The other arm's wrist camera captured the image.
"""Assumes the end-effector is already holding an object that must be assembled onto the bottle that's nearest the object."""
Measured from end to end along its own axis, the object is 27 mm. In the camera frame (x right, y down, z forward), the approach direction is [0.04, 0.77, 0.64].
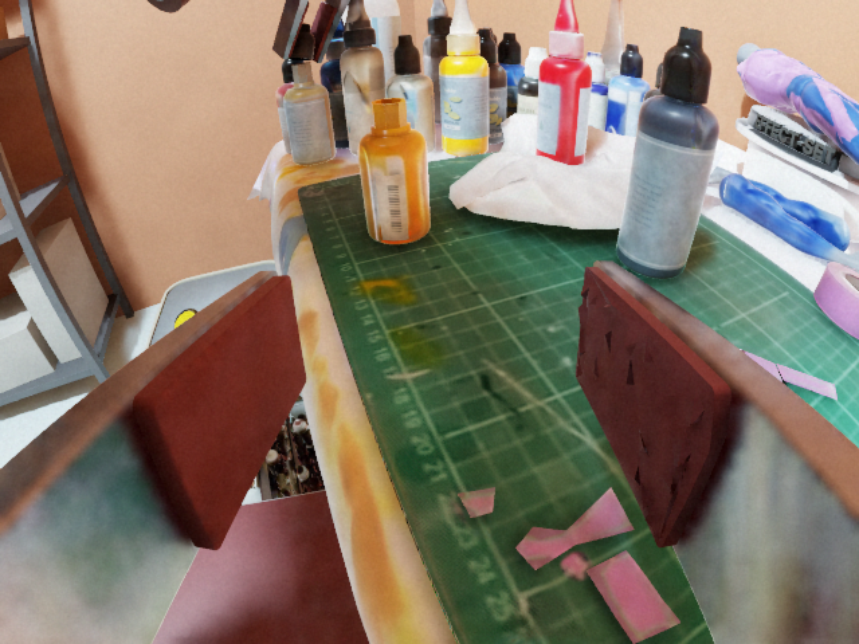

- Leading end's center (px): (299, 59)
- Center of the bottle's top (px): (301, 63)
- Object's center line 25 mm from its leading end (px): (303, 26)
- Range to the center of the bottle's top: 34.3 cm
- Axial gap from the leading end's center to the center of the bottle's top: 3.6 mm
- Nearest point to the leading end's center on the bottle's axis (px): (300, 59)
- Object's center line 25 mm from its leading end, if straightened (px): (295, 26)
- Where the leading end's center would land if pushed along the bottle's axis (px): (300, 63)
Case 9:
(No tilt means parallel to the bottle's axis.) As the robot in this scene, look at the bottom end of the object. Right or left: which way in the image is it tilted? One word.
left
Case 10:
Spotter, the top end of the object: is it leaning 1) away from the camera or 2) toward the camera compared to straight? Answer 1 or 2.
1
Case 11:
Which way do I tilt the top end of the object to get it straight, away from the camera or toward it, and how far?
Toward the camera, 11 degrees
